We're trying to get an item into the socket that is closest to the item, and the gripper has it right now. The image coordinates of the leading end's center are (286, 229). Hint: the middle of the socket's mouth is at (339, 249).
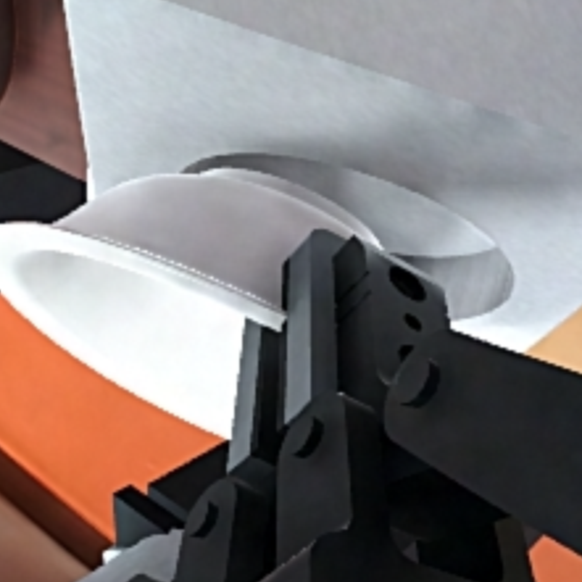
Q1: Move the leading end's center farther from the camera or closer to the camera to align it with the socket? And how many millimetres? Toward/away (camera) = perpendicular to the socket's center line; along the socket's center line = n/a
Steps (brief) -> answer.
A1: Leading end at (286, 229), socket at (339, 249)
Gap along the axis ≈ 3.1 mm
Pushed straight in, it lands at (291, 215)
Its miss has a component of 16.2 px closer to the camera
Scale that way ≈ 1.92 px/mm
Offset = 16.2 / 1.92 = 8.4 mm
So: farther, 8.4 mm

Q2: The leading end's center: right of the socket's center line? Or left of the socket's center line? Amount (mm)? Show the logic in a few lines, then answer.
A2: Leading end at (286, 229), socket at (339, 249)
Gap along the axis ≈ 3.1 mm
Pushed straight in, it lands at (291, 215)
Its miss has a component of 56.9 px left
Scale that way ≈ 5.03 px/mm
Offset = 56.9 / 5.03 = 11.3 mm
So: left, 11.3 mm

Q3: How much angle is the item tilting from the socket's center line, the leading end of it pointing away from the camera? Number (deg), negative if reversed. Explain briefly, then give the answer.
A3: If it were straight, the item would be seen about 68° from end-on
It's seen about 67° from end-on
Its rear end leans 68 - 67 = 1° closer to the camera, so its leading end points farther from the camera
So: 1
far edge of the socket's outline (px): (316, 301)
